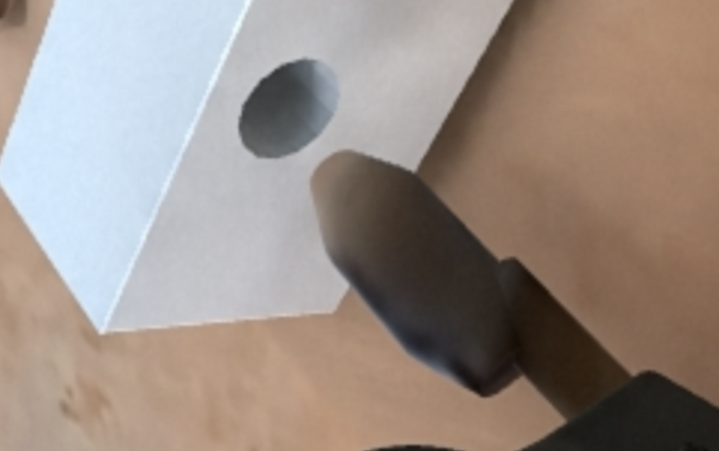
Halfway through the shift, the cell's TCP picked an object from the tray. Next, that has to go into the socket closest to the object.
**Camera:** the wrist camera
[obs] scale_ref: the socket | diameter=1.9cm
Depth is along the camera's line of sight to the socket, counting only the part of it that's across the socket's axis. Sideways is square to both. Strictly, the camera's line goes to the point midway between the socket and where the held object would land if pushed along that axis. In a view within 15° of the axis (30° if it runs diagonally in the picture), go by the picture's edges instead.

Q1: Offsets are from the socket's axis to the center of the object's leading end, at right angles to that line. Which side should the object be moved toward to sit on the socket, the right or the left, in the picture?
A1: right
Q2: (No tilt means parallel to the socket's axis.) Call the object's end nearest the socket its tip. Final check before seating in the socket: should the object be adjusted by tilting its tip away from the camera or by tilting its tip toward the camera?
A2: It should be adjusted by tilting its tip 2° away from the camera.
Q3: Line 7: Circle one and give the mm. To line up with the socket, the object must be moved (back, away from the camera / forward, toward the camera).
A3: Back, away from the camera, 3 mm
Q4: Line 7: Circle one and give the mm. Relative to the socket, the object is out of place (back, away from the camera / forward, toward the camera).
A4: Forward, toward the camera, 3 mm
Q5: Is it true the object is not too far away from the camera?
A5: Yes
